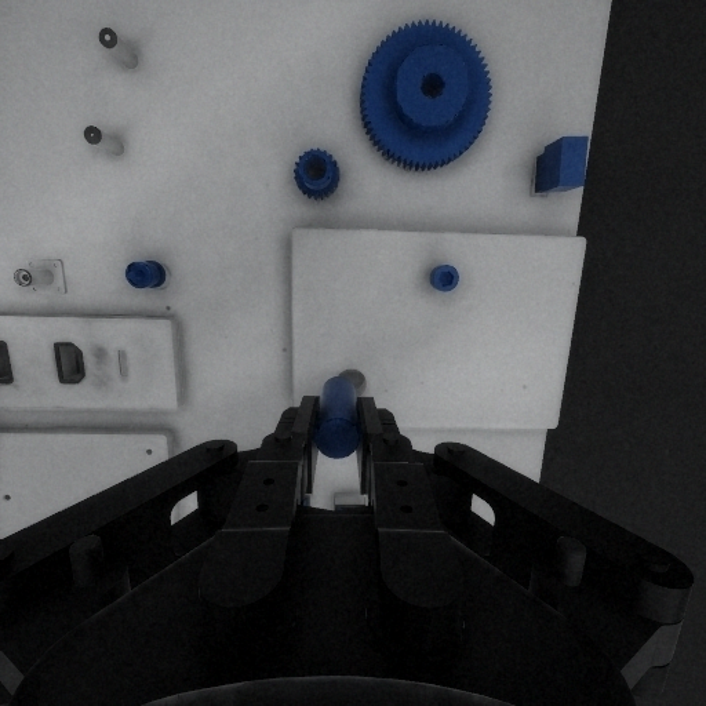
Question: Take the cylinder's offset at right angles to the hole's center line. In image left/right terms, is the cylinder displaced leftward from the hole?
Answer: Yes

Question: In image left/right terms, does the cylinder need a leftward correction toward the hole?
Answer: No

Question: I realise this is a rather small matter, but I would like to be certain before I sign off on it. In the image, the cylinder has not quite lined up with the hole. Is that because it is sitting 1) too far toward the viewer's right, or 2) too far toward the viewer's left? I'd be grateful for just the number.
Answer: 2

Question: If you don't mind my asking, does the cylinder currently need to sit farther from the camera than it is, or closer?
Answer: farther

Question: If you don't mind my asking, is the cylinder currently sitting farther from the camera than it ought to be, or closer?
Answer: closer

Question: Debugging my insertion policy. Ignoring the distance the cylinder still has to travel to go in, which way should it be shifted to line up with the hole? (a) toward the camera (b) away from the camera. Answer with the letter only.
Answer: b
